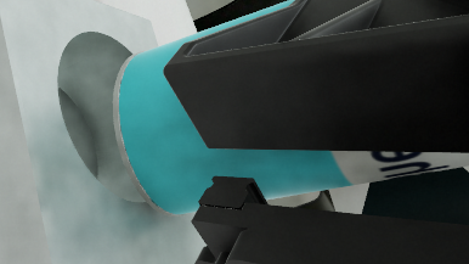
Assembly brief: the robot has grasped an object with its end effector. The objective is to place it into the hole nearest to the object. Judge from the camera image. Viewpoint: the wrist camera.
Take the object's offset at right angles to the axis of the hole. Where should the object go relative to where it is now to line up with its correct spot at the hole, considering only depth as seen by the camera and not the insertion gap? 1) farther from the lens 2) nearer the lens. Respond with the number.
2
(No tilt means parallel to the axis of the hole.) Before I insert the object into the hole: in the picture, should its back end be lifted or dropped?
Lifted
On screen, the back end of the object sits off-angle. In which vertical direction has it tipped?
Down
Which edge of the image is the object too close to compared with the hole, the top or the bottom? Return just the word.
bottom
